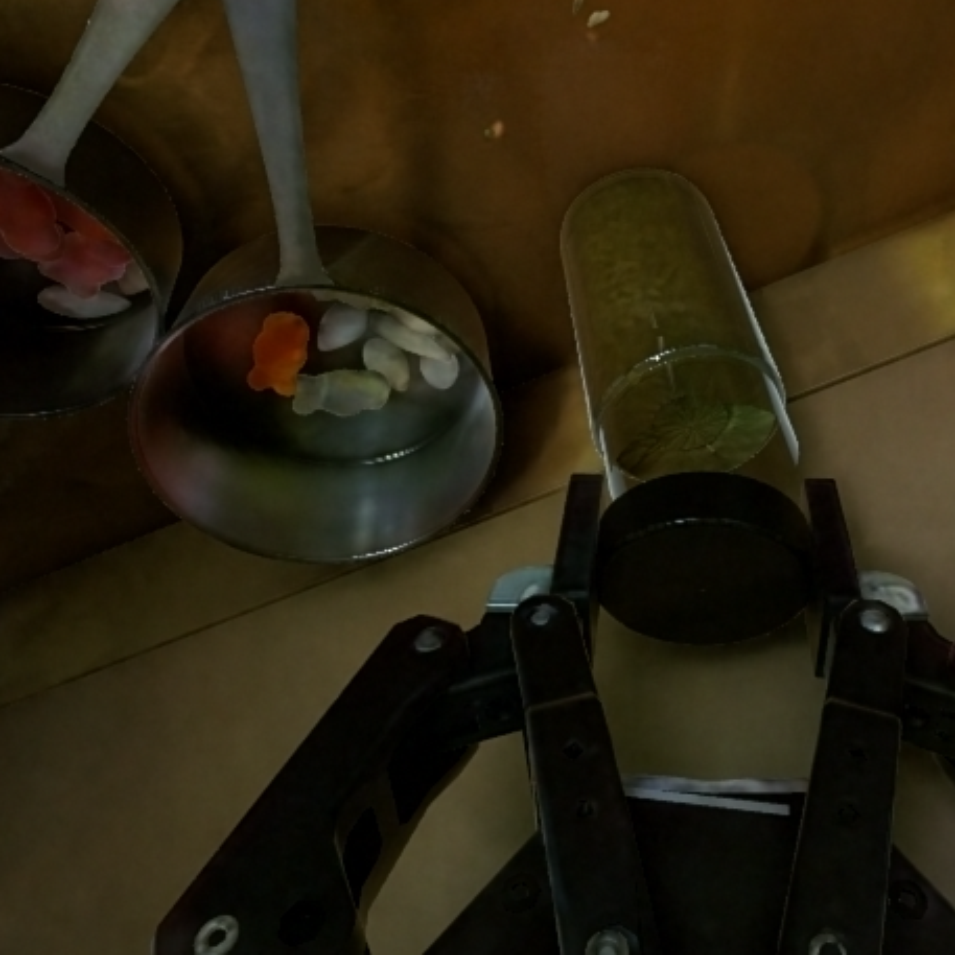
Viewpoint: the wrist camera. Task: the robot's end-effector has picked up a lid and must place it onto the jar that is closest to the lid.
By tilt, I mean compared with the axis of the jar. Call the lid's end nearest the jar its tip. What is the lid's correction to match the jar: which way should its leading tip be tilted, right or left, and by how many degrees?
Left, 12 degrees
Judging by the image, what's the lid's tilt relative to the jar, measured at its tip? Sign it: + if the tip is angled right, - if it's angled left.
12°
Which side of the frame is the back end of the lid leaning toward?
Left
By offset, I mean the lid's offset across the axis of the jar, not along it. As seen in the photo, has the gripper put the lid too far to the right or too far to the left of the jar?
It has put it too far to the left.
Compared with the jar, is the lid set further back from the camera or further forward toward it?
Further back
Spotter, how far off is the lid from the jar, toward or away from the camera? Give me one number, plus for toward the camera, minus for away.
-13.6 mm
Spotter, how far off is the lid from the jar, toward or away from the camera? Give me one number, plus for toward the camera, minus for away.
-13.6 mm
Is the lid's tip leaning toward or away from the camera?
It's leaning away from the camera.
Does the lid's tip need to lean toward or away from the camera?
It needs to lean toward the camera.
